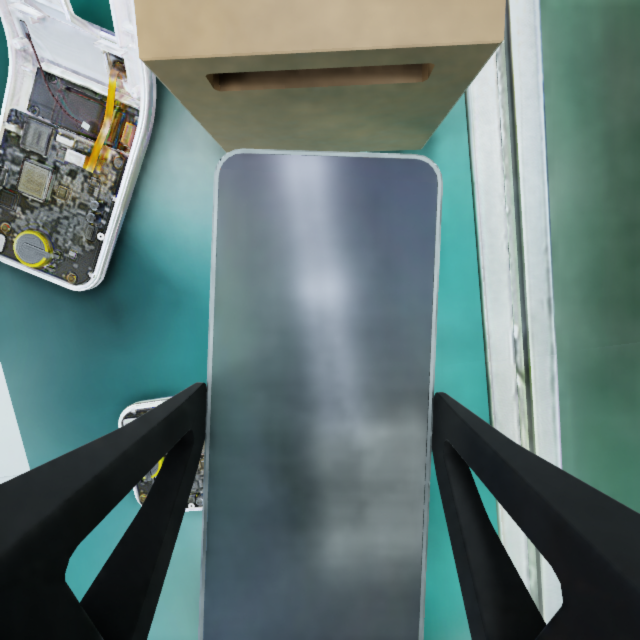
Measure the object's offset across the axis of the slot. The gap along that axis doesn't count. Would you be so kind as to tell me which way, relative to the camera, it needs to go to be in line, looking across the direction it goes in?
Away from the camera
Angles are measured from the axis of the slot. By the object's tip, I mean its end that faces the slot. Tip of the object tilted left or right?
Right
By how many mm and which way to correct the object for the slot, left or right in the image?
3 mm left
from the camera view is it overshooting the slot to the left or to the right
to the right
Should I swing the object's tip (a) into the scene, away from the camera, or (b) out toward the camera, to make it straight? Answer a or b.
b
